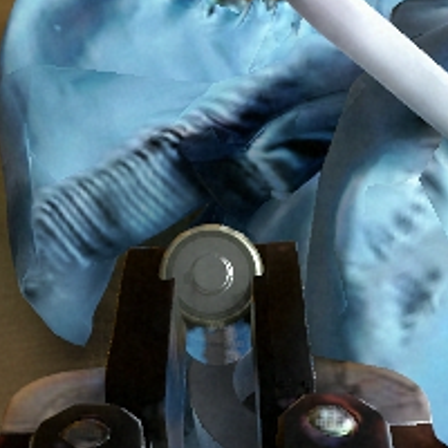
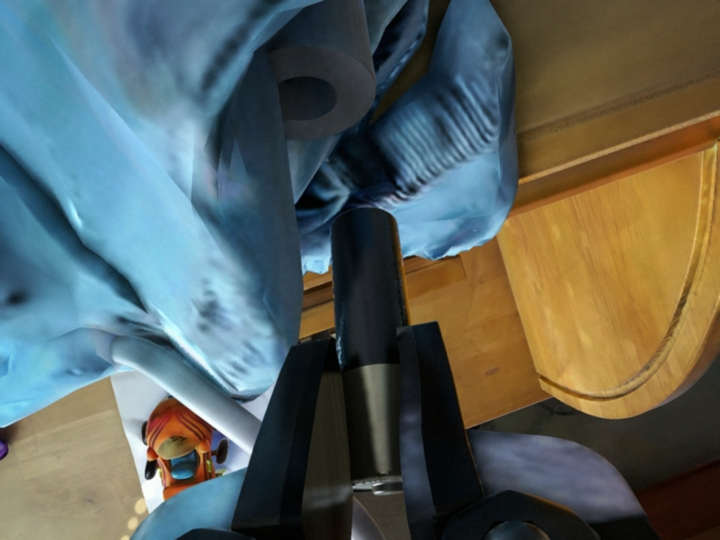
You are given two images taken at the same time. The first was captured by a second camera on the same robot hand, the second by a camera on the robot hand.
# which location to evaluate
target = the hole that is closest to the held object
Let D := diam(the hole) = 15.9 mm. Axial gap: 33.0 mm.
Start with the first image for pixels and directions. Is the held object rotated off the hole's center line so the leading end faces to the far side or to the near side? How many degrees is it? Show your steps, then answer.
Leading end at [217, 325]
50 mm back along its center line: [210, 272]
If it were straight, that would be at [203, 188]
The difference has a component of 79.7 px to the near side
At about 6.82 px/mm, that's 79.7 / 6.82 = 11.7 mm
Its rear end leans asin(11.7 / 50) = 14° that way, so its leading end points to the far side
So: Far side, 14 deg
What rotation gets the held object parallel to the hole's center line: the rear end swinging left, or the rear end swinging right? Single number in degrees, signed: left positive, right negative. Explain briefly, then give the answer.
Leading end at [217, 325]
50 mm back along its center line: [210, 272]
If it were straight, that would be at [203, 188]
The difference has a component of 5.4 px right
At about 7.59 px/mm, that's 5.4 / 7.59 = 0.7 mm
Its rear end leans asin(0.7 / 50) = 1° that way, so its leading end points left
So: 1
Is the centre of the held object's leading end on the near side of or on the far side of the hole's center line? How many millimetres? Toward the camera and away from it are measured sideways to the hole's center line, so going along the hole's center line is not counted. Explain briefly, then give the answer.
The first image: leading end at [217, 325], hole at [273, 379]
The second image: leading end at [363, 225], hole at [302, 100]
Let g be the gap along the axis, d the offset away from the first image's camera, and s the offset to the right in the first image
s ≈ -10.0 mm
In the first image it looks 8.8 mm out along the axis: 0.32 g + 0.95 d + 0.07 s = 8.8
In the second image it looks 25.0 mm out along the axis: 0.81 g + 0.58 d + 0.1 s = 25.0
Solving: g = 32.9 mm, d = -1.1 mm
So: Near side, 1.1 mm
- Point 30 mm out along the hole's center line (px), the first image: [274, 323]
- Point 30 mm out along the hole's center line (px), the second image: [315, 221]
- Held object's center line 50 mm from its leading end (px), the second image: [389, 493]
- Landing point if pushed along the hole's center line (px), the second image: [345, 88]
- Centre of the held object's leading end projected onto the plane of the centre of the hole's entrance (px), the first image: [223, 385]
